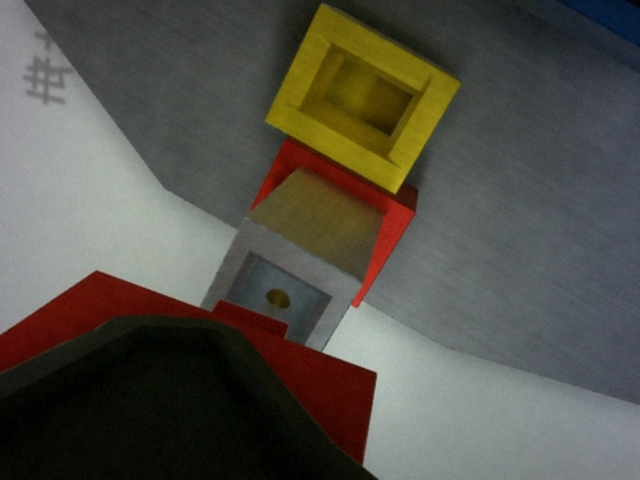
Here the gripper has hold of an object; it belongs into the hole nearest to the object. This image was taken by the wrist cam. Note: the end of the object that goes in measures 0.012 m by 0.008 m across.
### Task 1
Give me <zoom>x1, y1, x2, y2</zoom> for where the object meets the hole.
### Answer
<zoom>140, 230, 390, 480</zoom>
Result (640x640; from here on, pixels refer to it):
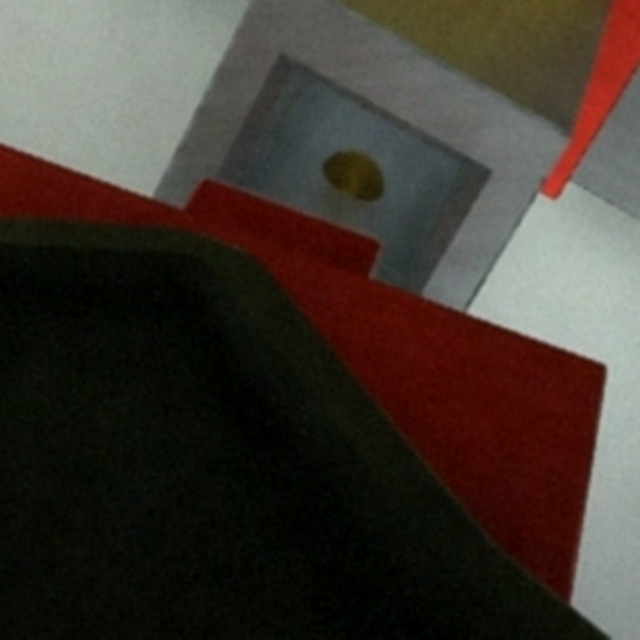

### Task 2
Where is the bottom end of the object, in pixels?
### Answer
(293, 234)

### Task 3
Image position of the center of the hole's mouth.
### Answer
(347, 182)

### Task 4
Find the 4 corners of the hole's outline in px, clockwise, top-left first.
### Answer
(284, 61), (481, 174), (407, 298), (218, 189)

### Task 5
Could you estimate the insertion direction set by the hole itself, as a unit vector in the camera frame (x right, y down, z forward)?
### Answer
[0.18, -0.30, 0.94]

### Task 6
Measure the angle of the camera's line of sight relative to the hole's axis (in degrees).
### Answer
27

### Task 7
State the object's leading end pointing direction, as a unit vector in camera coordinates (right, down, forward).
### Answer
[0.17, -0.30, 0.94]

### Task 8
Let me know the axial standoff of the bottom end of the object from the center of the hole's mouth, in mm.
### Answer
1.2

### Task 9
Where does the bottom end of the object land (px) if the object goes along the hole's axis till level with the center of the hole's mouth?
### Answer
(298, 226)

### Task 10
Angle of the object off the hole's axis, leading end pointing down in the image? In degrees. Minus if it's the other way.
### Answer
0

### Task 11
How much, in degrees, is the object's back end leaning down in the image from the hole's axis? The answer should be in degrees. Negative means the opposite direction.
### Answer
0

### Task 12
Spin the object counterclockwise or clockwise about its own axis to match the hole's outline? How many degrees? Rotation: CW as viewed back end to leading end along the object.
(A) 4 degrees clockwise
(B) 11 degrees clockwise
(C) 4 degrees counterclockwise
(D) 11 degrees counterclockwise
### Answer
B

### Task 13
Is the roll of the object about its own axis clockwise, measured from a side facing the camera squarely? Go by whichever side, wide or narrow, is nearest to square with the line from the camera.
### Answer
no

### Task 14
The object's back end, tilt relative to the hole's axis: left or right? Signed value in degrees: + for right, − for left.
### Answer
1

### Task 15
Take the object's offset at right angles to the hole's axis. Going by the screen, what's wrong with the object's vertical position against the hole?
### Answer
It's low

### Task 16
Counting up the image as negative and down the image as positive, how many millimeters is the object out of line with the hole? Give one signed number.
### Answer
+3.4 mm

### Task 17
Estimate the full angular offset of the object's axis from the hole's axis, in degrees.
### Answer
1
